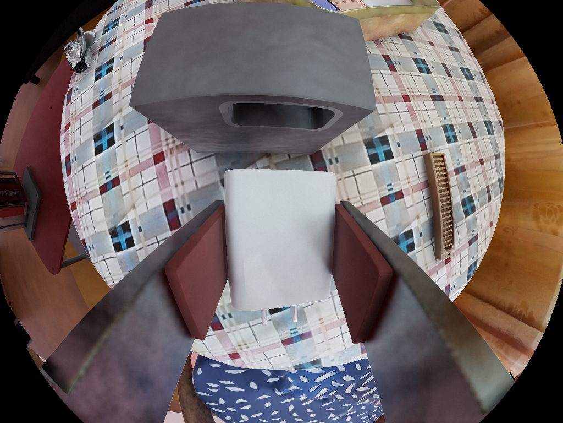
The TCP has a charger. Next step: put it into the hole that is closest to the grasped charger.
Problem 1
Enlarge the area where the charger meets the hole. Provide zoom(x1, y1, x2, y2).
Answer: zoom(180, 80, 490, 390)
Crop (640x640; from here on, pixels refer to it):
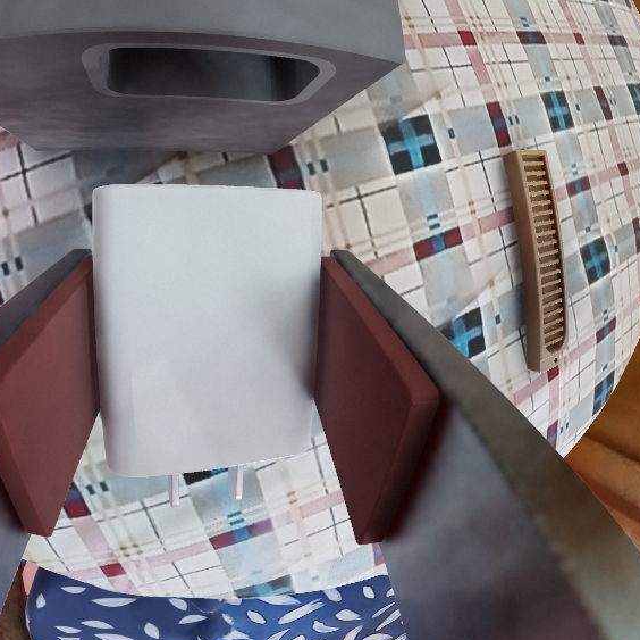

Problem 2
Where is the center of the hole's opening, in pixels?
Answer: (207, 76)

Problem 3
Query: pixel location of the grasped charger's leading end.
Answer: (204, 191)

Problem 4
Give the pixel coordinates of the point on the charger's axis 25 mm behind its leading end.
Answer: (204, 336)

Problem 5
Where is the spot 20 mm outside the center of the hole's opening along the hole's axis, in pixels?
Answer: (205, 181)

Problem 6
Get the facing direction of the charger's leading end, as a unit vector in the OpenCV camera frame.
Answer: [0.00, -1.00, -0.09]

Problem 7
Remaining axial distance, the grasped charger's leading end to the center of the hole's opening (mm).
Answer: 22.1 mm

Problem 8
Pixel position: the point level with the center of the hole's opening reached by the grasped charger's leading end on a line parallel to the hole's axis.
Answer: (207, 71)

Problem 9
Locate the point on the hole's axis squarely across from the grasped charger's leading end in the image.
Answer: (204, 193)

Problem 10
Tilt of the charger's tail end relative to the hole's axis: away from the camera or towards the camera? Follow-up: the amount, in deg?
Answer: 1° away

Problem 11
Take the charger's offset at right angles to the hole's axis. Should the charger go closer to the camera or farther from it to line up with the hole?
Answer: Farther

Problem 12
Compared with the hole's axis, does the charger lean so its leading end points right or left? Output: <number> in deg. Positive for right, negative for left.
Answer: -1

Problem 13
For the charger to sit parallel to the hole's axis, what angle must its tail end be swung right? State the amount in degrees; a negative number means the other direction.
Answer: -1

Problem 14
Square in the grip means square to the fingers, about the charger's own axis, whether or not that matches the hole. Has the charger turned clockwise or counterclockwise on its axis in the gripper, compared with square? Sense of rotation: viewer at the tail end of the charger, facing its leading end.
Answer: Clockwise

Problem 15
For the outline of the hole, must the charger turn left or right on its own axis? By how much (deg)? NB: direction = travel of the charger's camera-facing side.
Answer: 7° left
